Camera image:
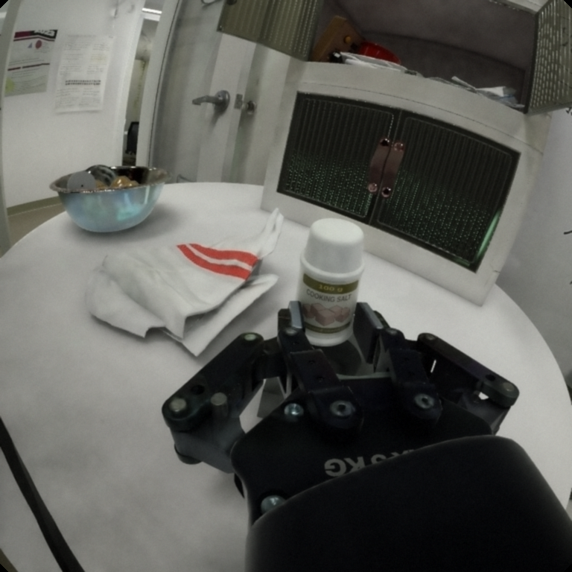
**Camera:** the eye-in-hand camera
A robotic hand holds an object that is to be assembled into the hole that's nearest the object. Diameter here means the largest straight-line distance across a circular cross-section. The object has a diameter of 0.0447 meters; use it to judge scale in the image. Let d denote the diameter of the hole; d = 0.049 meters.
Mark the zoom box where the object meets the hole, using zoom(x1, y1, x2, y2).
zoom(210, 210, 450, 450)
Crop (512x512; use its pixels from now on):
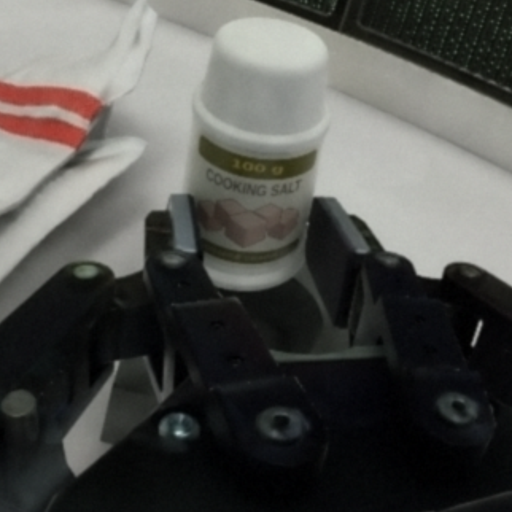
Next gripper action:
Tilt the object's upper end 5.7° to the right and 8.8° away from the viewer, pivoting on its bottom. Move the object 12 mm to the right and 7 mm toward the viewer. Then push it straight in.
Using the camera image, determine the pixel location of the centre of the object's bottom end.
(238, 239)
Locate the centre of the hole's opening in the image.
(253, 306)
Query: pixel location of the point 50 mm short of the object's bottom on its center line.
(261, 104)
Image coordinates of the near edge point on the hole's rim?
(235, 358)
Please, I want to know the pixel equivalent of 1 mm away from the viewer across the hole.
2.0
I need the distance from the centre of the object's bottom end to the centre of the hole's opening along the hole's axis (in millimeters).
18 mm
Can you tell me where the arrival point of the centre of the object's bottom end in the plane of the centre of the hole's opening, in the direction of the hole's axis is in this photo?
(224, 280)
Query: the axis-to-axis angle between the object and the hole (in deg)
10.5°
